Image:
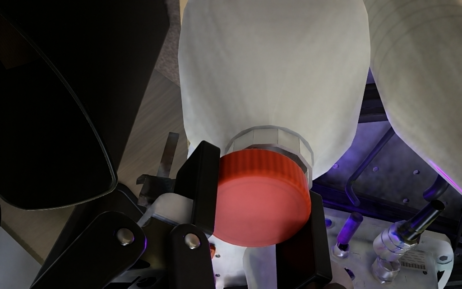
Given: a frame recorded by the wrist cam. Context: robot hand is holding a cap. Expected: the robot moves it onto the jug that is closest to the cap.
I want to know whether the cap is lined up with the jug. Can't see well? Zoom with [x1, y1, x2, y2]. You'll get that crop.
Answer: [180, 50, 410, 280]
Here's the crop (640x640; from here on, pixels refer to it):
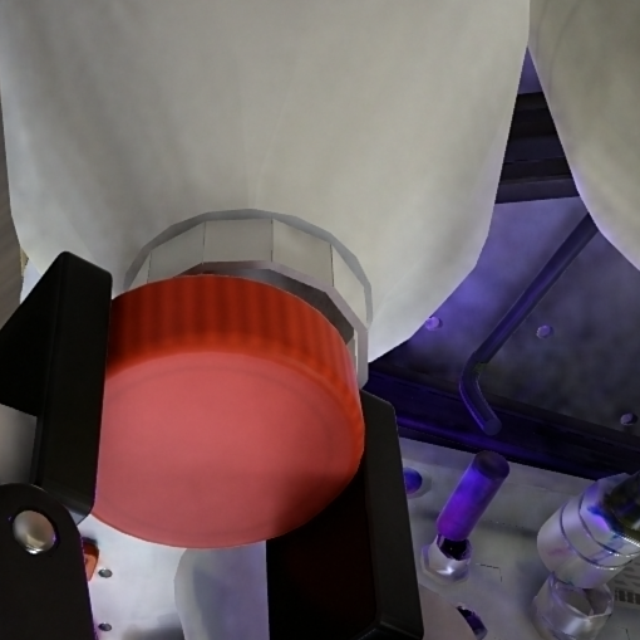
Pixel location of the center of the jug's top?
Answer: (244, 359)
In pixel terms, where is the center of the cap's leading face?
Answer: (203, 382)
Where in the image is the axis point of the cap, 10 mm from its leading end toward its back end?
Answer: (205, 438)
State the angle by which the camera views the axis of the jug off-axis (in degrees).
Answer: 42 degrees
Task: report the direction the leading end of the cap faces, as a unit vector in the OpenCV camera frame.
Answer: [0.01, -0.64, 0.77]
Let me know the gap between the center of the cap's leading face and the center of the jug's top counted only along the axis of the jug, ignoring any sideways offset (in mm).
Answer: 4.7 mm
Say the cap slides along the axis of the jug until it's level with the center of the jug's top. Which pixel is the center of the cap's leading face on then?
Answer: (205, 359)
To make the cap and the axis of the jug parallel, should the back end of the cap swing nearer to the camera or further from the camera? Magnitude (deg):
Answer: nearer, 2 degrees
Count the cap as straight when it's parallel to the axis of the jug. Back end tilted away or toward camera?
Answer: away
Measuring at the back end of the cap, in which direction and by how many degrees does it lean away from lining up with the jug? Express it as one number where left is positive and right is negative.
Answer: -4°
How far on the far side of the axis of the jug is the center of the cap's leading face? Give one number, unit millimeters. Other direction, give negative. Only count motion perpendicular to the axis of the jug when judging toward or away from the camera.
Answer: 0.4
